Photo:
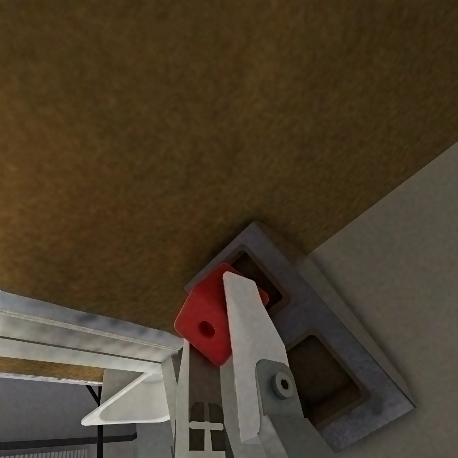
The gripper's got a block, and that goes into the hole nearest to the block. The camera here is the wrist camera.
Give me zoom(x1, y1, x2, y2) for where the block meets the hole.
zoom(160, 230, 300, 370)
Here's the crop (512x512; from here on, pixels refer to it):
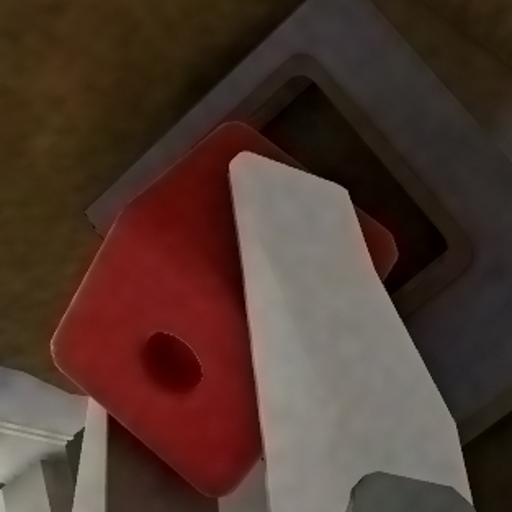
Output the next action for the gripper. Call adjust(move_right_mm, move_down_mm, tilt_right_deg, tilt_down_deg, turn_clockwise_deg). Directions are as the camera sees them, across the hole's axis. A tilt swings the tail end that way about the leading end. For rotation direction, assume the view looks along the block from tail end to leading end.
adjust(-0.1, -0.1, 5, -17, 12)
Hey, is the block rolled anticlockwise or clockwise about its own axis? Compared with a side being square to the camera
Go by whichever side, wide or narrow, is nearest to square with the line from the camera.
anticlockwise
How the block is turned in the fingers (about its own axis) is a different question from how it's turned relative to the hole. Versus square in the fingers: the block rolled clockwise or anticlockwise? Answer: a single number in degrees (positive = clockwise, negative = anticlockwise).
-11
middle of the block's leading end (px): [274, 242]
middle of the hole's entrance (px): [293, 228]
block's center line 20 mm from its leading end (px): [216, 310]
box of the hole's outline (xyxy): [149, 66, 457, 390]
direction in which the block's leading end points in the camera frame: [0.44, -0.27, 0.86]
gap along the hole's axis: 10.1 mm
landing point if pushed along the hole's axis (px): [294, 229]
